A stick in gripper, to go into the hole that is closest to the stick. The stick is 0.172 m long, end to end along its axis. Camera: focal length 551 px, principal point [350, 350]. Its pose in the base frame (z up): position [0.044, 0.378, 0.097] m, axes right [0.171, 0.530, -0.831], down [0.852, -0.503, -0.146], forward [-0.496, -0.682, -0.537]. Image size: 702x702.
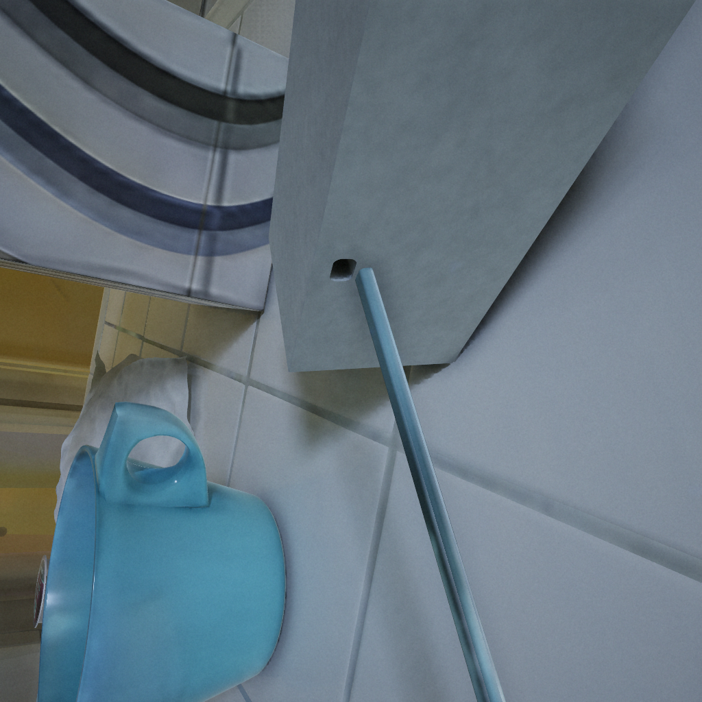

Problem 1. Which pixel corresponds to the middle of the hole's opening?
[342, 270]

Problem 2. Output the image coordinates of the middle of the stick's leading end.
[363, 274]

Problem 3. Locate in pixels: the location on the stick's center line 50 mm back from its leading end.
[454, 576]

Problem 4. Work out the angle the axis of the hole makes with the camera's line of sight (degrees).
50.8°

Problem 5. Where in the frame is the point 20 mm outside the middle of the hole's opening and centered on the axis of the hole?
[364, 362]

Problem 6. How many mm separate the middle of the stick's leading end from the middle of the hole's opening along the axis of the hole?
4.8 mm

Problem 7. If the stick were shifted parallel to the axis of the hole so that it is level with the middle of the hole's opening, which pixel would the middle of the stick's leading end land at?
[358, 254]

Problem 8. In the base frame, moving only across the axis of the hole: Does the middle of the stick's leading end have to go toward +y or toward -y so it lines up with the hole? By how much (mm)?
-y, 4.7 mm

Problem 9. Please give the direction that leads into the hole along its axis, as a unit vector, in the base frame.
[-1.00, -0.03, 0.00]

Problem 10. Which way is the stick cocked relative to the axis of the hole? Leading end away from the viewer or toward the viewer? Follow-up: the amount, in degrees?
toward, 8.7°

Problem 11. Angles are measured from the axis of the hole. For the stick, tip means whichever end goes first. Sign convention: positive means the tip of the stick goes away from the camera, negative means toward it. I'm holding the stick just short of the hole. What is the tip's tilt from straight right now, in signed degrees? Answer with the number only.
-8.7

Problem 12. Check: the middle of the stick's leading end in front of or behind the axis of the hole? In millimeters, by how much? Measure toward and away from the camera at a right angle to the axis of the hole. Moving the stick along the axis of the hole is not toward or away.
in front, 3.3 mm

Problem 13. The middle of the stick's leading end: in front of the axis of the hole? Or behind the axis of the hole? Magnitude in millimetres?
in front, 3.3 mm

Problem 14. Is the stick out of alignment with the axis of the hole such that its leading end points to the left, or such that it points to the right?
left

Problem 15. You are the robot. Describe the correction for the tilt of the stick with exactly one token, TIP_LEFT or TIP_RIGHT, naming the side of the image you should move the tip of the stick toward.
TIP_RIGHT

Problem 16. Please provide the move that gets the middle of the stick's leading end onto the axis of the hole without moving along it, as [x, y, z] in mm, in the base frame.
[0.1, -4.7, 0.4]
